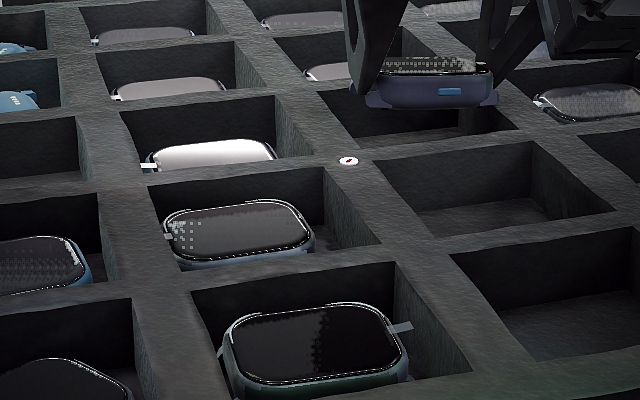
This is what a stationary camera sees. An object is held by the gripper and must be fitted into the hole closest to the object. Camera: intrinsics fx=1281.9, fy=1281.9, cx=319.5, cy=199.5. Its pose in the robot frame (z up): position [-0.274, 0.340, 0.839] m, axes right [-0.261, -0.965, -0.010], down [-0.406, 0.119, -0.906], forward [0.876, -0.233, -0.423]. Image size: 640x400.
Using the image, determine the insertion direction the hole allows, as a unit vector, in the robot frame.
[0.00, 0.00, -1.00]
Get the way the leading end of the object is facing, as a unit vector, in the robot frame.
[-0.15, 0.07, -0.99]
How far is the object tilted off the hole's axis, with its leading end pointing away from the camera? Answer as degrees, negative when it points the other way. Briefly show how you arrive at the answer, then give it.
If it were straight, the object would be seen about 69° from end-on
It's seen about 79° from end-on
Its top leans 79 - 69 = 10° away from the camera, so its leading end points towards the camera
Final answer: -10
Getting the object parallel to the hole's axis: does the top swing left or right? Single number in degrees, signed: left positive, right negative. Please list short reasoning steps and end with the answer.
Leading end at (422, 103)
10 mm back along its center line: (423, 76)
If it were straight, that would be at (423, 77)
The difference has a component of 0.5 px right
At about 2.82 px/mm, that's 0.5 / 2.82 = 0.2 mm
Its top leans asin(0.2 / 10) = 1° that way, so its leading end points left
Final answer: 1
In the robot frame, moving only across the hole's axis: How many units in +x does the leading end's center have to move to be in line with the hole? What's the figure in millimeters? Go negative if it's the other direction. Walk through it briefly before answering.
Move right ≈ -3.1 mm, along [-0.34, -0.94, 0.00]
Move away from the camera ≈ 0.4 mm, along [0.94, -0.34, 0.00]
x: -3.1 × -0.34 + 0.4 × 0.94 = 1.4 mm
Final answer: 1.4
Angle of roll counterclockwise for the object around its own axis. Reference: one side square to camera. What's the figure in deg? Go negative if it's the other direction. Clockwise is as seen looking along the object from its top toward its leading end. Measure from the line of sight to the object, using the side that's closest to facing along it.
17
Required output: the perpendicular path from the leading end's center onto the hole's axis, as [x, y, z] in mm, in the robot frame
[1.4, 2.8, 0.0]
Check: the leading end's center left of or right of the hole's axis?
Right
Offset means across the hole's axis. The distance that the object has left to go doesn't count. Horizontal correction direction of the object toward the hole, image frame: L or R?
L
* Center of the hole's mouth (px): (413, 110)
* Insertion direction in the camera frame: [0.01, 0.91, 0.42]
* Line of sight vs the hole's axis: 69°
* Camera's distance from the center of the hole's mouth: 46.3 cm
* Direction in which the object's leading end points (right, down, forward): [-0.02, 0.96, 0.27]
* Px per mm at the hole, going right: 2.8
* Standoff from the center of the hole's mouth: 2.7 mm
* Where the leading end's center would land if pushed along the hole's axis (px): (422, 110)
